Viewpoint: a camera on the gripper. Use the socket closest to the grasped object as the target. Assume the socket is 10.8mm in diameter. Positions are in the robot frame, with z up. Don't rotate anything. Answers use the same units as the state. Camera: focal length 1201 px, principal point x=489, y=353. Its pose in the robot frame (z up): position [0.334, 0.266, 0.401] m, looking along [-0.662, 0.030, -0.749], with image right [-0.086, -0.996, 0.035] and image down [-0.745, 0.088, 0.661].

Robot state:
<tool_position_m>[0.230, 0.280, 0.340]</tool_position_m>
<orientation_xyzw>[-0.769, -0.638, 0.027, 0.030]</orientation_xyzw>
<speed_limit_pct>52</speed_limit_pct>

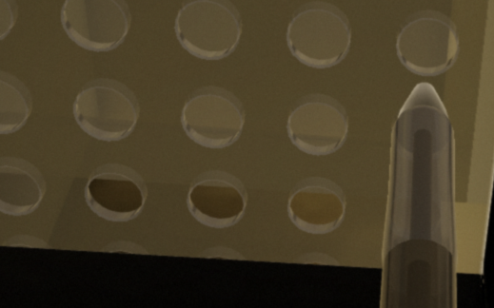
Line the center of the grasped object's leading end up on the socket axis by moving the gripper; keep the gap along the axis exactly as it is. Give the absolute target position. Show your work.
Now at [0.230, 0.280, 0.340]
Move by [0.000, -0.001, 0.000]
x: 0.230 + 0.000 = 0.230
y: 0.280 - 0.001 = 0.279
z: 0.340 + 0.000 = 0.340
So: [0.230, 0.279, 0.340]

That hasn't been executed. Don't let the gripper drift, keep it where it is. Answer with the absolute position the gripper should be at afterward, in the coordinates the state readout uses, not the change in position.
[0.230, 0.280, 0.340]
